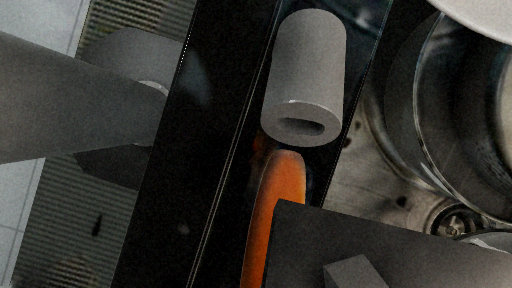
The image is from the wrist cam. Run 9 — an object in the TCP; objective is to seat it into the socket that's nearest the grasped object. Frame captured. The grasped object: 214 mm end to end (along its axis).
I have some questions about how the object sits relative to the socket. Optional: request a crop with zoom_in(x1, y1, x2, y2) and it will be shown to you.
zoom_in(240, 70, 370, 200)
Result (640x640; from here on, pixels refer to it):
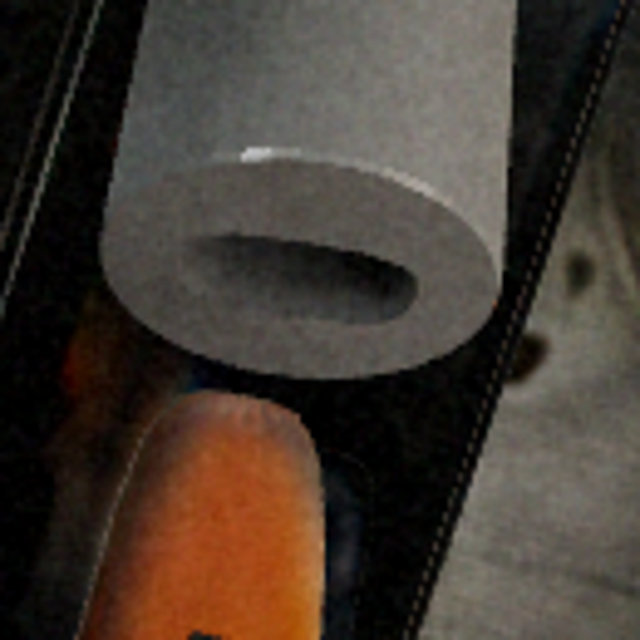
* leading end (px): (237, 402)
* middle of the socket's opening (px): (294, 280)
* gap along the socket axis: 11 mm
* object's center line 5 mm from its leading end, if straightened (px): (228, 465)
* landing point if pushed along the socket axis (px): (255, 275)
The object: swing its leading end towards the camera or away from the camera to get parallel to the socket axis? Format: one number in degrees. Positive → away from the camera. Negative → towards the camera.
14
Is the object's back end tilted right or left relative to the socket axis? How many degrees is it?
left, 1 degree
